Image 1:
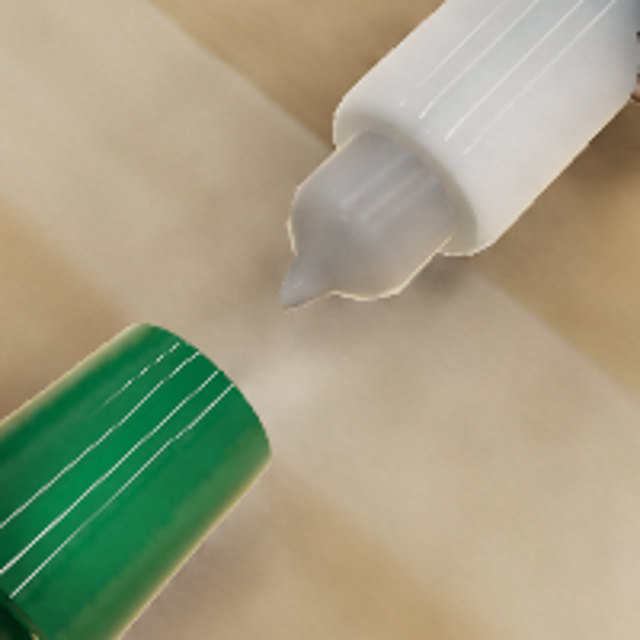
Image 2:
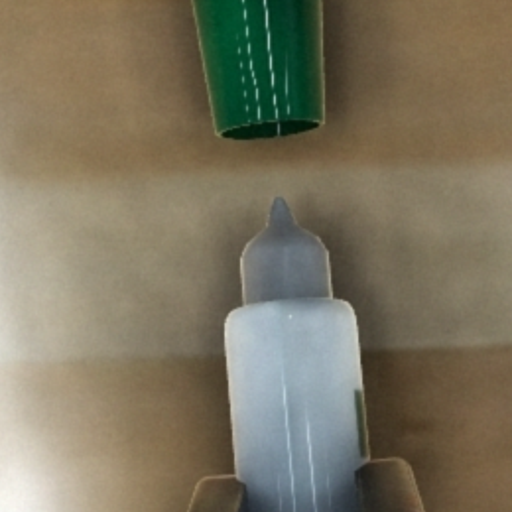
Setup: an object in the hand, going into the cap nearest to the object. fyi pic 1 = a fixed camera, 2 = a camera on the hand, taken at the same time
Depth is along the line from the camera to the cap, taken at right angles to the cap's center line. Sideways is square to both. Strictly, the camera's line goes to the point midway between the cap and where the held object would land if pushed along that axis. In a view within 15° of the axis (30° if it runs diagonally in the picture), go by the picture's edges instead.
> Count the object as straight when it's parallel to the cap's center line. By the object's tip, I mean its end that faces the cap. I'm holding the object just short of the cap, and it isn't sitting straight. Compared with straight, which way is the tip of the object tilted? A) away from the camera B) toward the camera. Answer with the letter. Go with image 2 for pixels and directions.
A

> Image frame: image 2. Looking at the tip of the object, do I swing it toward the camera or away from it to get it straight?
Toward

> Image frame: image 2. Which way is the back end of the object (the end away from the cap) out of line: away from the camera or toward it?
Toward it

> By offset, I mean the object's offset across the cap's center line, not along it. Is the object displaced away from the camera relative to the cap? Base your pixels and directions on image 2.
No

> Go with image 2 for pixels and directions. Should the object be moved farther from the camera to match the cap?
Yes

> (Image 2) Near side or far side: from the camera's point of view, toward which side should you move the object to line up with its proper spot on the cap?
Far side
